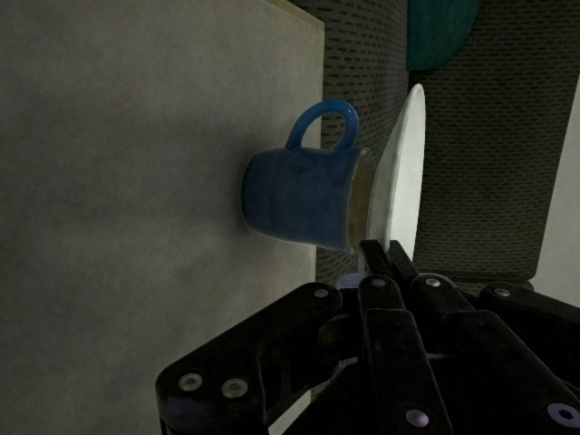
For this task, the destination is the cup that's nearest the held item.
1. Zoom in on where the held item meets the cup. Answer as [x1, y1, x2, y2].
[250, 100, 480, 330]
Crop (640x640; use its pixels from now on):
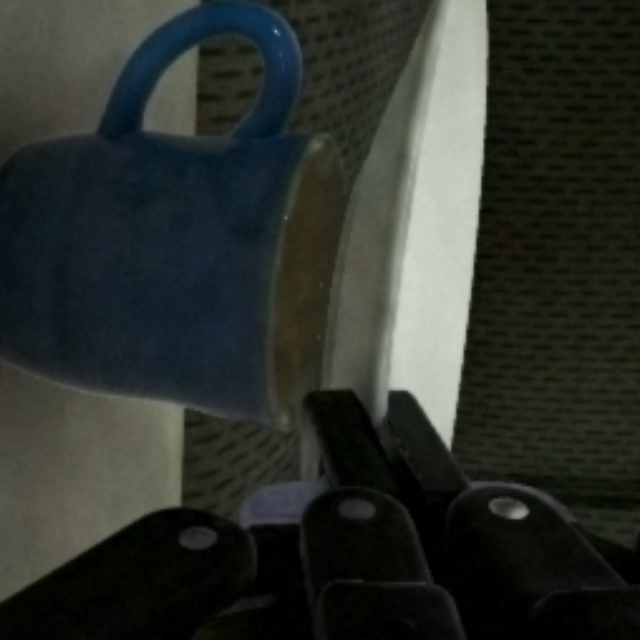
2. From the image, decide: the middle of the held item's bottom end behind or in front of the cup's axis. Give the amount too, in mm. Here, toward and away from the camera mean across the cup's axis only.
Hard to tell from this view: somewhere between 13.0 mm in front and 2.0 mm in front. A closer look or another angle would help.
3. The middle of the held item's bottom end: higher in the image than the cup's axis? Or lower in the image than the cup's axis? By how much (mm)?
Lower, 7.1 mm
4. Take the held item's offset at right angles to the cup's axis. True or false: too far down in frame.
True
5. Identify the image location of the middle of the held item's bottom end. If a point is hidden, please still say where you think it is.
(358, 324)
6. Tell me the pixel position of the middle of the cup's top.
(312, 284)
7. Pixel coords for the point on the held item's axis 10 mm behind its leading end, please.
(409, 330)
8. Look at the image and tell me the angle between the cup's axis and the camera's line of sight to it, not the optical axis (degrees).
78 deg
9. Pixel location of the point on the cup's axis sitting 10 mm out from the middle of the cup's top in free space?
(360, 289)
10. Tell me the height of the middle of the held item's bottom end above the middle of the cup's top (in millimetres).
11.3 mm
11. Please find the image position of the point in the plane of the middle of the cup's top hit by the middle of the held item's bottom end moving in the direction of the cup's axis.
(302, 317)
